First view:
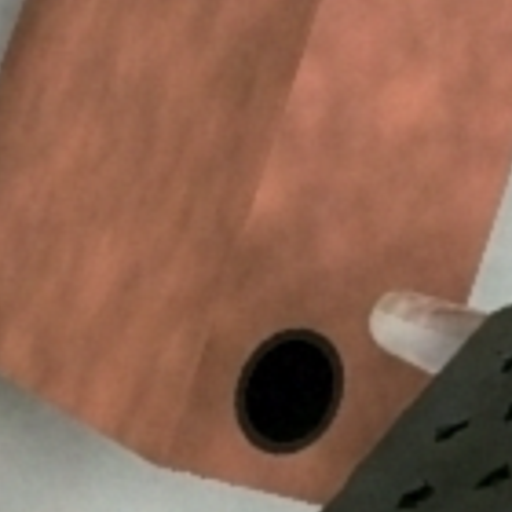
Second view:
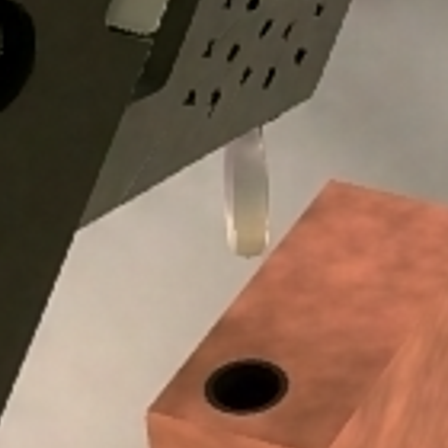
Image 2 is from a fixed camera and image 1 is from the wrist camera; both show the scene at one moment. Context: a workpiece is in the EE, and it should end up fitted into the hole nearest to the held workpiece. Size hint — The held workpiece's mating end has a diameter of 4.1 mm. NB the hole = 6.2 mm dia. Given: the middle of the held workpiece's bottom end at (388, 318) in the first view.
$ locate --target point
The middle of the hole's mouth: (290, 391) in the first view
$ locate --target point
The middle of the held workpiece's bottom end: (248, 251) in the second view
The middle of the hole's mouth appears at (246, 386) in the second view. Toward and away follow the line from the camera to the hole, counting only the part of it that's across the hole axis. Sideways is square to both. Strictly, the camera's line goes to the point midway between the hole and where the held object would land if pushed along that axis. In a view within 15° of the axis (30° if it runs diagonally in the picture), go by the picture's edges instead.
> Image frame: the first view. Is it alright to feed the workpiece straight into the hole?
Not yet. Tilt the workpiece's back end 5° down in the image, pivoting on its leading end. Shift the workpiece 6.1 mm down in the image and 3.0 mm away from the camera. Then push it straight in.
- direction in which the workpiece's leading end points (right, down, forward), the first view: [-0.58, -0.06, 0.81]
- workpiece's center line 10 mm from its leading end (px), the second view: (246, 156)
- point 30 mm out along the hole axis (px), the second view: (217, 107)
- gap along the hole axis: 9.8 mm
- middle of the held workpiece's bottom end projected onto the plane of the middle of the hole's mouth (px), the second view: (257, 338)
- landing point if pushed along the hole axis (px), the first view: (296, 279)
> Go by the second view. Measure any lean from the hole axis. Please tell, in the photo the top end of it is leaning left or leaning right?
right
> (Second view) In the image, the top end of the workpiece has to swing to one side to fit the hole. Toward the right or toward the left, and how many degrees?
Toward the left, 4°
